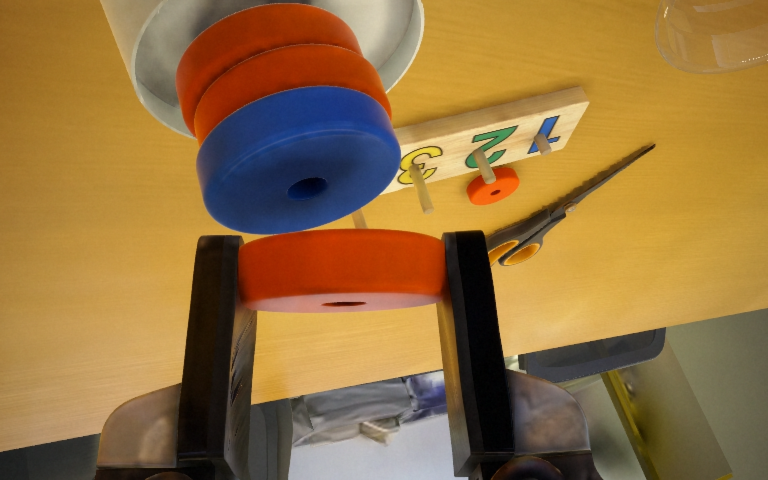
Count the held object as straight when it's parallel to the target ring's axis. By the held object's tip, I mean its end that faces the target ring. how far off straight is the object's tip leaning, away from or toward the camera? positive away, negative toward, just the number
-12.1°
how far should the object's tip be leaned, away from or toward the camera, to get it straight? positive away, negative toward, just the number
+12.1°
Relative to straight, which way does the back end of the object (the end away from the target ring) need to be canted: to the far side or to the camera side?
Camera side
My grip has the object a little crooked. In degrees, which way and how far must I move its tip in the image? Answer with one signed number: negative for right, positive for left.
15.9°
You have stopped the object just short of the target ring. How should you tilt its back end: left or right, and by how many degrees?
Right, 15.9°
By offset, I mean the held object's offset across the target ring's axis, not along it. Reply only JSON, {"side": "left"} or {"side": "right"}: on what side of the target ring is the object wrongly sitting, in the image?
{"side": "right"}
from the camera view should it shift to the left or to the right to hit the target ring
to the left
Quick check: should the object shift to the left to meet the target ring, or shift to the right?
It should shift to the left.
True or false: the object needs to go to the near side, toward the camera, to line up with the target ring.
False
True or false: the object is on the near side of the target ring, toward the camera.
True
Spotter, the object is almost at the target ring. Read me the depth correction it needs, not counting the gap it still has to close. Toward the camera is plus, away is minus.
-1 mm
